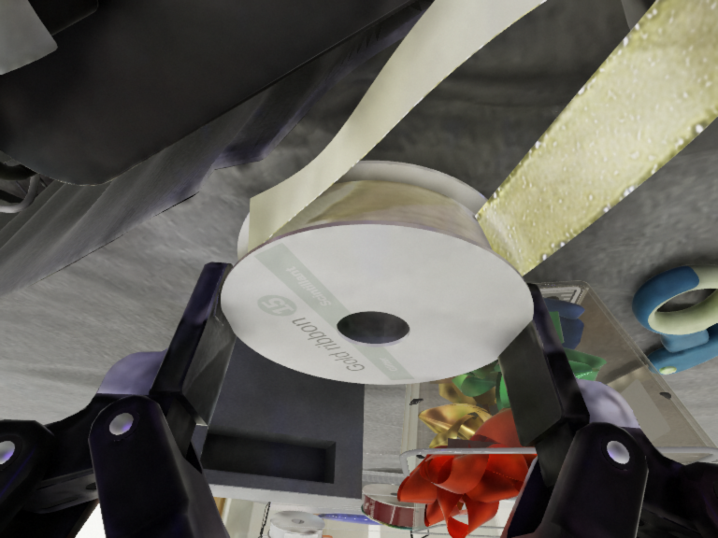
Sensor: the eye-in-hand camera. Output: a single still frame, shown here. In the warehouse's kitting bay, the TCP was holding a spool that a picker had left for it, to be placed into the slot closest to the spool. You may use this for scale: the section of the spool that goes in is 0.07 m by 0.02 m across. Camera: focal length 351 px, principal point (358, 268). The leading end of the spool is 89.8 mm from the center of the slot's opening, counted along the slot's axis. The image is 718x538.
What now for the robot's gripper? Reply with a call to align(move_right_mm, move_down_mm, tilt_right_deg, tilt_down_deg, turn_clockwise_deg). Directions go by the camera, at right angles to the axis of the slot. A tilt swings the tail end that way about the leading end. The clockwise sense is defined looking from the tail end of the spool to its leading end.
align(-2.1, 17.1, -1, -2, 0)
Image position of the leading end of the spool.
(328, 353)
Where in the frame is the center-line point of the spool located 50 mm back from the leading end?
(385, 283)
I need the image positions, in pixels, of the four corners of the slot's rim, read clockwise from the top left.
(209, 423), (336, 441), (333, 483), (195, 468)
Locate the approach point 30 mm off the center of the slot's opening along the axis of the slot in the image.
(284, 440)
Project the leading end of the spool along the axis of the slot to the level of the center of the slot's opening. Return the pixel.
(280, 420)
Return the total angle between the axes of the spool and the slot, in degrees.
2°
